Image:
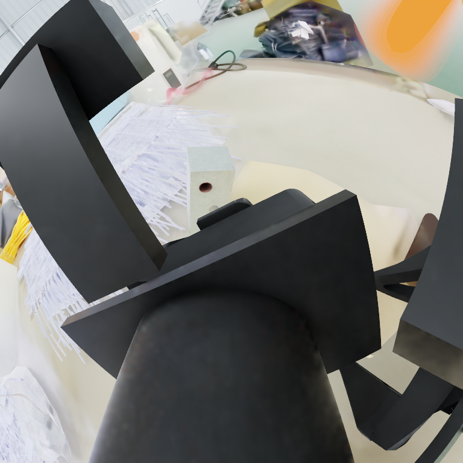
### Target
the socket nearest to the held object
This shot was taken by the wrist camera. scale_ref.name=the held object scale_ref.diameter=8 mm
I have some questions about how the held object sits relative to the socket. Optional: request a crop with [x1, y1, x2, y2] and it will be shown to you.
[150, 150, 250, 250]
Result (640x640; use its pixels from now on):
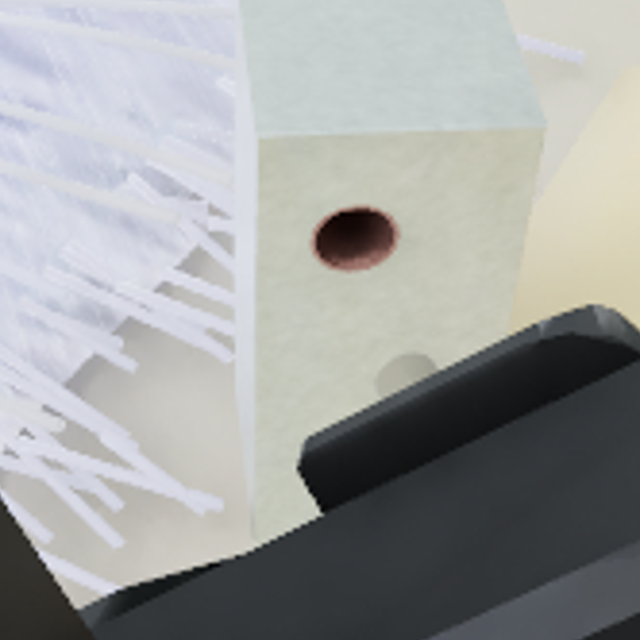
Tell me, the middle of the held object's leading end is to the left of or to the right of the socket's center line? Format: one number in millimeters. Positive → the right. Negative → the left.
3
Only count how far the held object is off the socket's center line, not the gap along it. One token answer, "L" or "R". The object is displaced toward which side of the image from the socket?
R
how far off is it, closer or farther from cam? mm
closer, 3 mm
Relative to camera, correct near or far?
Far
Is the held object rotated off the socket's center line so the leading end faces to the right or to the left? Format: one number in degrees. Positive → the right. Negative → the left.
-13
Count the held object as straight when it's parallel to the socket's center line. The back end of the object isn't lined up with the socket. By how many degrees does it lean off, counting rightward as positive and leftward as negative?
+13°
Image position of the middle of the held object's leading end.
[404, 376]
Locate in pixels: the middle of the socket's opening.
[355, 239]
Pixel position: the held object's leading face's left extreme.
[373, 388]
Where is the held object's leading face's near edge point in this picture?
[399, 353]
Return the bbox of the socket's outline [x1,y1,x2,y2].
[315, 209, 394, 268]
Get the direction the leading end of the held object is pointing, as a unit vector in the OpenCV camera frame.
[-0.42, -0.71, 0.57]
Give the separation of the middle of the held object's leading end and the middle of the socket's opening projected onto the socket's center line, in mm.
29 mm
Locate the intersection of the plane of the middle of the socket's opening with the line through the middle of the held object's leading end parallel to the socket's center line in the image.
[370, 218]
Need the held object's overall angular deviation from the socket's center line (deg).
13 degrees
